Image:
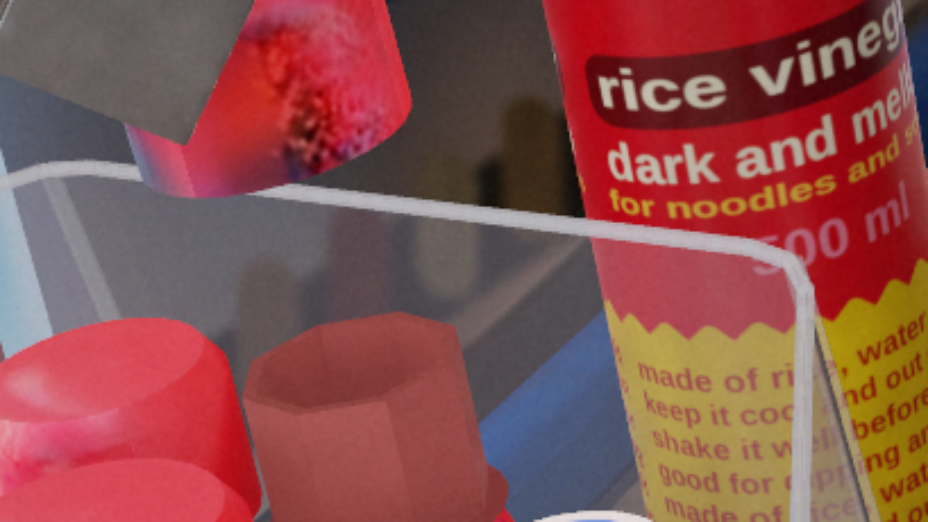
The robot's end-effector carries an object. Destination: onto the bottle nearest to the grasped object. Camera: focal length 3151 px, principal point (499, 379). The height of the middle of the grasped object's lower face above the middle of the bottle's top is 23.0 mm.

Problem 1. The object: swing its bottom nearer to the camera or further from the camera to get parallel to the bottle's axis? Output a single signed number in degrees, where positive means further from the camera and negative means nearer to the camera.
-1

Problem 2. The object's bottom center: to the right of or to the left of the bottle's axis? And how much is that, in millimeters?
left, 2 mm

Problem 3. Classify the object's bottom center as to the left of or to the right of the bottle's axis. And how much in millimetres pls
left, 2 mm

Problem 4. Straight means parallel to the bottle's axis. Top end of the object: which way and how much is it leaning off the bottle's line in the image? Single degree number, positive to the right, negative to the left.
-3°

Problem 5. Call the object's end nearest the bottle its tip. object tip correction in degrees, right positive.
-3

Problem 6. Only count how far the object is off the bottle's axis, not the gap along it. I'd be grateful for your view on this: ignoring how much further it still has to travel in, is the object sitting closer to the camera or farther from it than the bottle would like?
farther

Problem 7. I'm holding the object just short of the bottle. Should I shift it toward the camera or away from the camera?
I should shift it toward the camera.
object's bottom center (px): (276, 138)
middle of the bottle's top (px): (349, 361)
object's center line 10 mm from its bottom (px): (250, 49)
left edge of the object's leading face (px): (140, 177)
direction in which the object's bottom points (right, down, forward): [0.24, 0.87, 0.43]
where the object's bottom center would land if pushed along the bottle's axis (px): (325, 339)
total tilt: 3 degrees
